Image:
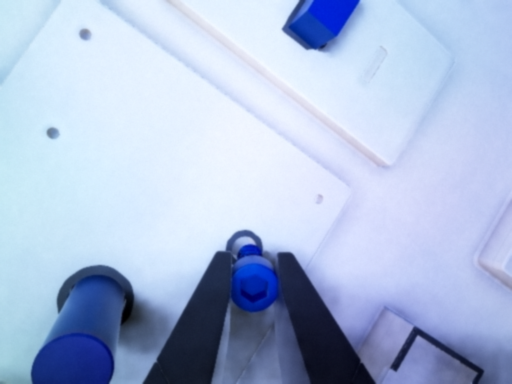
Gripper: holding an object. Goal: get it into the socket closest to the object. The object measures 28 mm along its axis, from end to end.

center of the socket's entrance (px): (244, 249)
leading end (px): (249, 256)
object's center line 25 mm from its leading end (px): (253, 283)
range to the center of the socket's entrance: 13.3 cm
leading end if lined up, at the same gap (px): (250, 255)
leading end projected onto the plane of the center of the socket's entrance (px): (243, 250)
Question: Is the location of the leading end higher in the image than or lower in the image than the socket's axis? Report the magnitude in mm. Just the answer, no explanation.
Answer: lower, 0.3 mm
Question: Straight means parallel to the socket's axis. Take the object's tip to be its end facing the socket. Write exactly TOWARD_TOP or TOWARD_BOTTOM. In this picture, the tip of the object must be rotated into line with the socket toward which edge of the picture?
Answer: TOWARD_BOTTOM
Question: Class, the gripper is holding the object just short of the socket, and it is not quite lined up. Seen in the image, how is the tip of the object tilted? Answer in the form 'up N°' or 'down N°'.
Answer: up 2°
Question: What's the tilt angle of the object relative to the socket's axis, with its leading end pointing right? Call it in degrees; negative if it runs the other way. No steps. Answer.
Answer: 13
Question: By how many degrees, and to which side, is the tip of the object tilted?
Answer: 13° to the right
